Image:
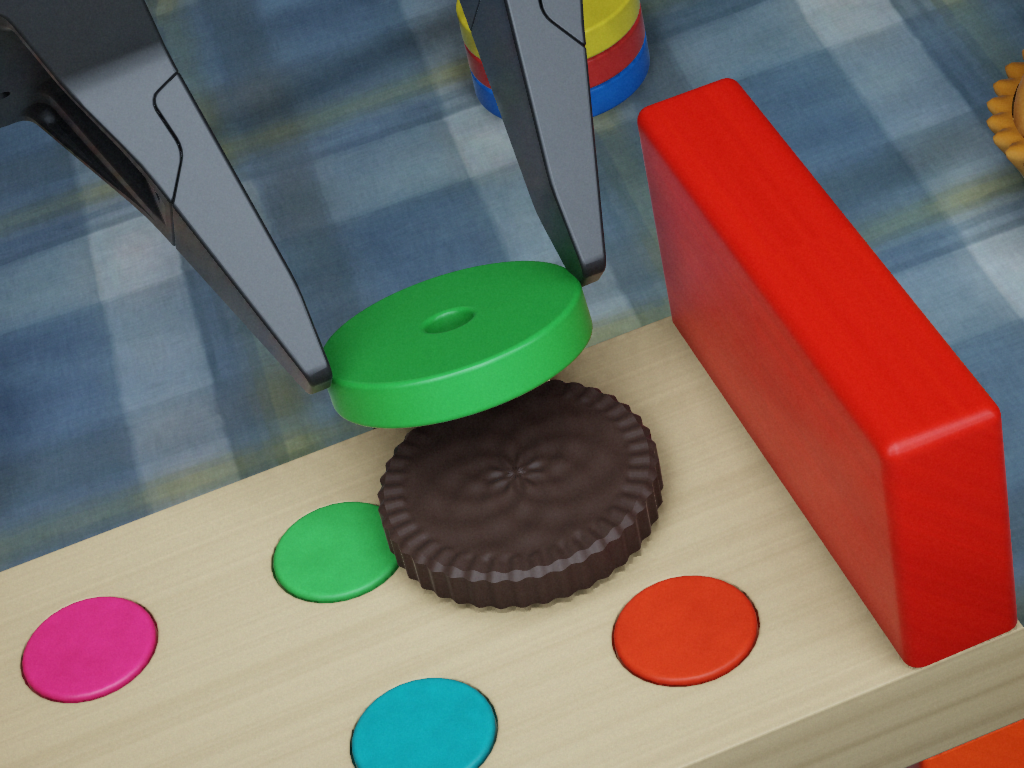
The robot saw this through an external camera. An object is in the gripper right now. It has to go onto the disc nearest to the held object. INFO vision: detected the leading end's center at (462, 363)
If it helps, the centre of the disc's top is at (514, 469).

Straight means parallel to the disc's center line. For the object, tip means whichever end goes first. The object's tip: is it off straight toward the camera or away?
Toward, by 18°.

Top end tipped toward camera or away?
away

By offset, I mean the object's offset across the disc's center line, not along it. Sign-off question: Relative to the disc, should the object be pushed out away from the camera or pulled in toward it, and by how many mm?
In toward the camera, 9 mm

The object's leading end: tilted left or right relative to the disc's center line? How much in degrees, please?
4° right

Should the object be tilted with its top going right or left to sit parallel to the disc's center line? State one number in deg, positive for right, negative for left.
4

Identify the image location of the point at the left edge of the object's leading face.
(333, 404)

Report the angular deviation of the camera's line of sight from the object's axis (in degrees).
68

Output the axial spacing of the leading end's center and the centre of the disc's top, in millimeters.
16

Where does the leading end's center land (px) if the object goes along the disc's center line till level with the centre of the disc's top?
(481, 436)

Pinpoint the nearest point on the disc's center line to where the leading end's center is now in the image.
(496, 395)
